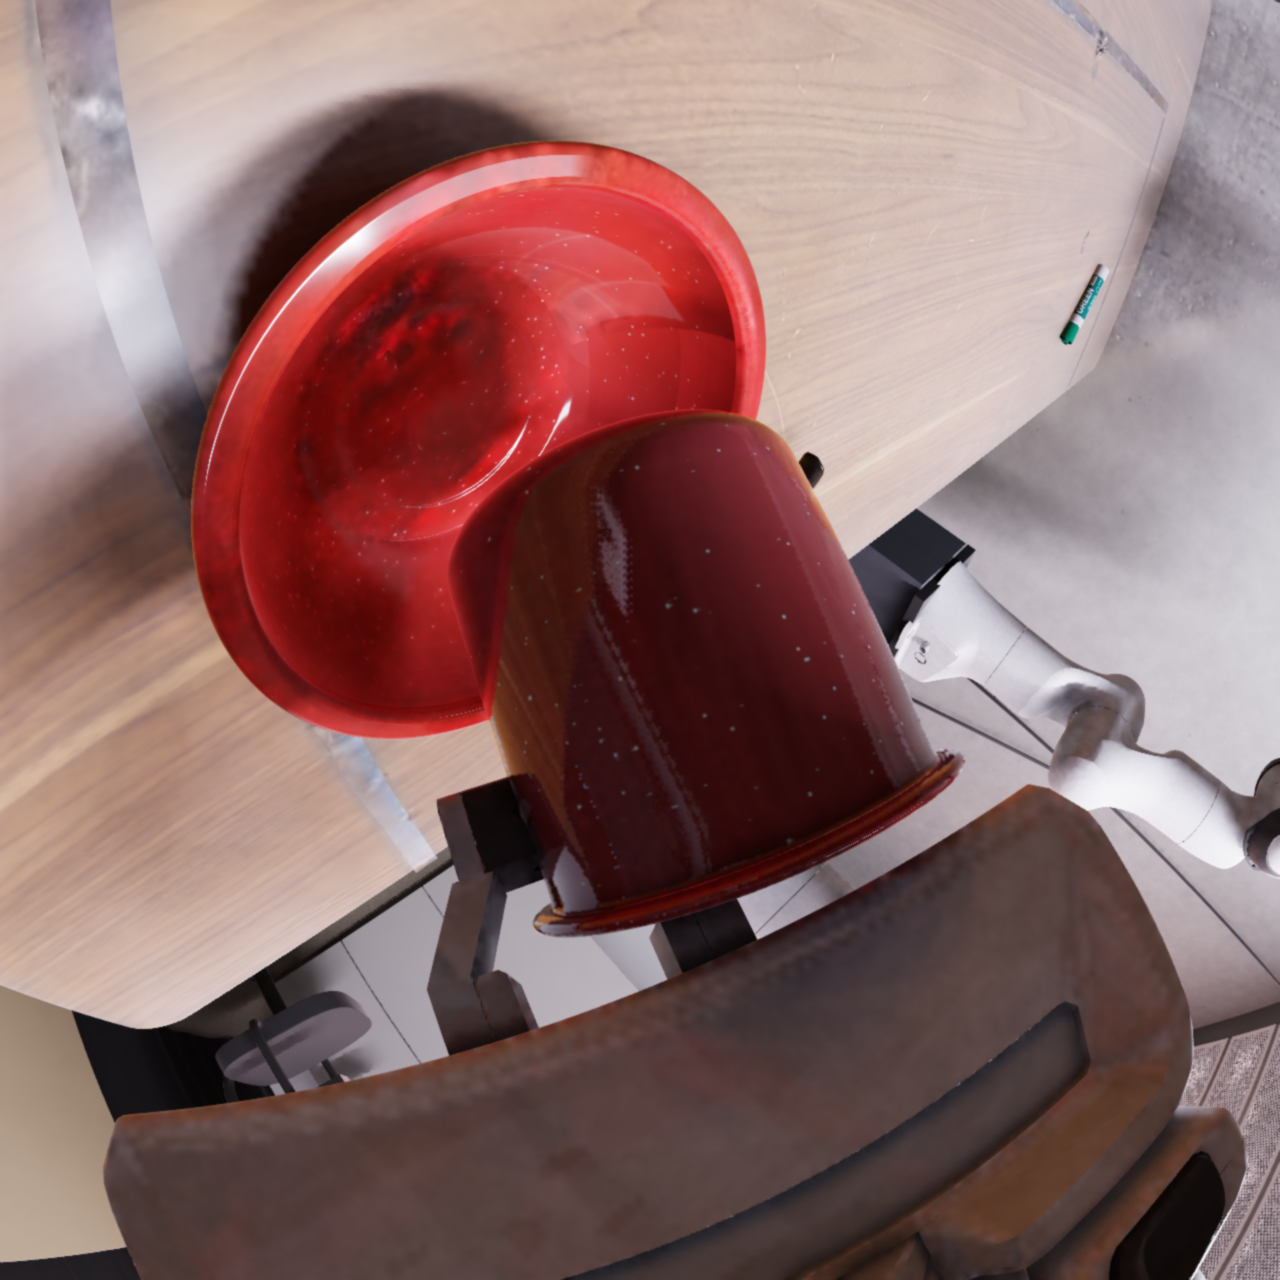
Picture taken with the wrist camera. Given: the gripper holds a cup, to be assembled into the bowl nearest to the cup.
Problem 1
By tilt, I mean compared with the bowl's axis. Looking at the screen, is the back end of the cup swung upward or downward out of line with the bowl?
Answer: downward
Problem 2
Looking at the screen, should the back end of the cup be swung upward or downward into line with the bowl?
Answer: upward
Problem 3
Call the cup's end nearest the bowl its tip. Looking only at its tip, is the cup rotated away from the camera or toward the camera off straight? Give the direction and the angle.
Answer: Toward the camera, 9°
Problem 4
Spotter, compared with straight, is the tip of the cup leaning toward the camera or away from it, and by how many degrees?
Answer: Toward the camera, 9°
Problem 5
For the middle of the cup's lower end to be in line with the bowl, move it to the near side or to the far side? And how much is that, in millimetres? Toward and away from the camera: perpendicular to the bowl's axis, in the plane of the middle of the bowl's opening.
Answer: near side, 2.2 mm
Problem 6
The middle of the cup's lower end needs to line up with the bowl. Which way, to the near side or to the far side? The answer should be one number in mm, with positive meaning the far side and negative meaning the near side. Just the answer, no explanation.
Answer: -2.2
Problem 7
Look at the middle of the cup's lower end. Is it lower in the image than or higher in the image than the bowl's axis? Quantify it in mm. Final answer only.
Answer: higher, 7.9 mm
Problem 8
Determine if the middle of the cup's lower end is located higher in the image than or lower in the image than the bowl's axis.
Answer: higher
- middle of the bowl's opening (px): (543, 493)
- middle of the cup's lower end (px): (615, 509)
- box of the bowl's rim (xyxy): [239, 185, 749, 719]
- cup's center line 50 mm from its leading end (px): (699, 715)
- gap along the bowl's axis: 18.1 mm
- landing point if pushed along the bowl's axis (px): (568, 472)
